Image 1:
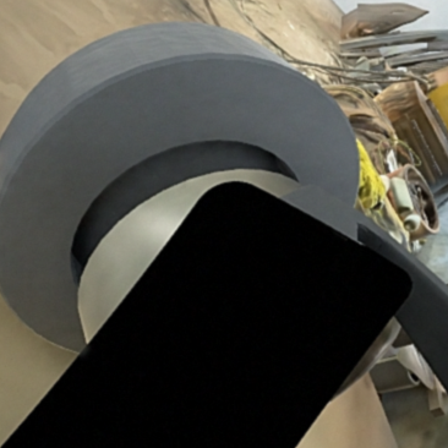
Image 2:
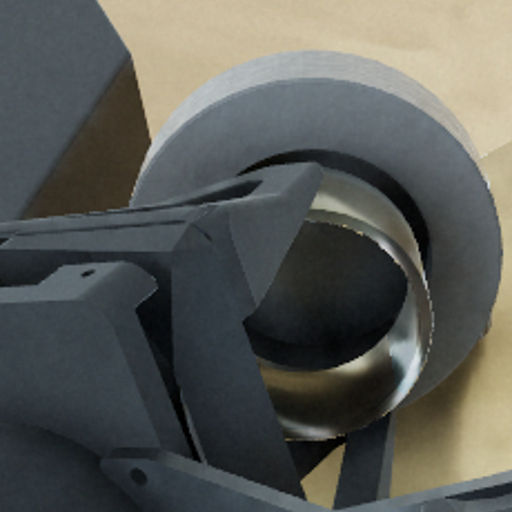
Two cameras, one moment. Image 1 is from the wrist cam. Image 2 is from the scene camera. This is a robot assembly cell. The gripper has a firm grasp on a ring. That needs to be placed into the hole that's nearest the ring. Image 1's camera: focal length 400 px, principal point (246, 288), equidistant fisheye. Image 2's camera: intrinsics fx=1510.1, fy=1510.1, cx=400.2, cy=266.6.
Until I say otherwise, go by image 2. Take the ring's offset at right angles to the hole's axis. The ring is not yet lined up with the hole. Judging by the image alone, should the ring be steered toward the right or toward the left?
Toward the right
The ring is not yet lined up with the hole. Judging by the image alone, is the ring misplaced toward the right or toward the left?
Toward the left
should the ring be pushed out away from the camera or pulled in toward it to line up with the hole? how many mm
pushed out away from the camera, 1.1 mm
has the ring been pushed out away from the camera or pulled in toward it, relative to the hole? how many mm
pulled in toward the camera, 1.1 mm
